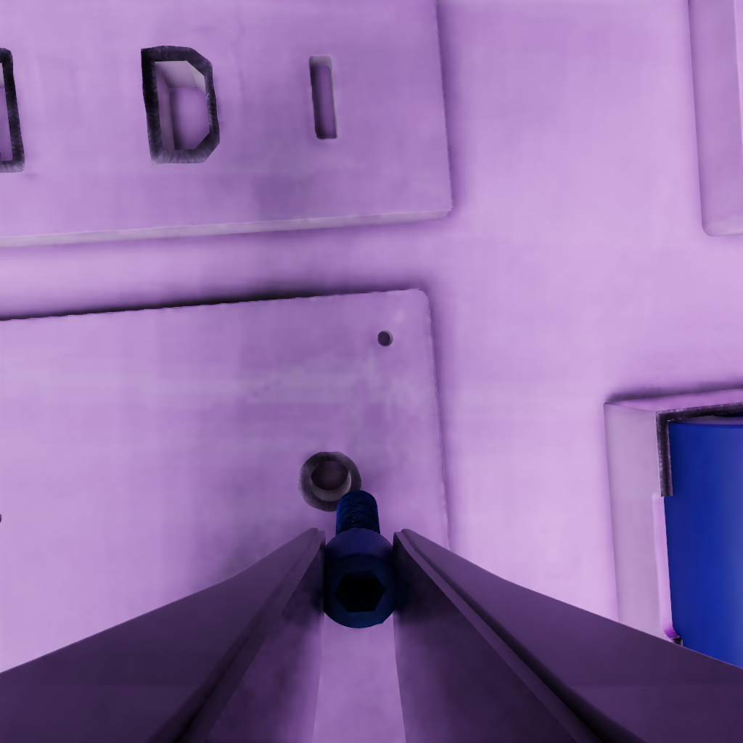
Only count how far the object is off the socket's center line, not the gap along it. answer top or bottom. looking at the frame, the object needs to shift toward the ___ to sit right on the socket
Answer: top
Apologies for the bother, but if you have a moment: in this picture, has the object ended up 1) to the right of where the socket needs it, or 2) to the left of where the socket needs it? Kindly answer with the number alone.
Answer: 1
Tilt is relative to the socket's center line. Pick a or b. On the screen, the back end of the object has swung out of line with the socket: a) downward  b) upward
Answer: a
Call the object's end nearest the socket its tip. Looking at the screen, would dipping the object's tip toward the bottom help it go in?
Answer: Yes
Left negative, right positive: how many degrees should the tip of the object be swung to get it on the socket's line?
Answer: -4°
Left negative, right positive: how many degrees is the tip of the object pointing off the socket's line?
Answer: 4°
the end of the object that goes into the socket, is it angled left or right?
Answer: right
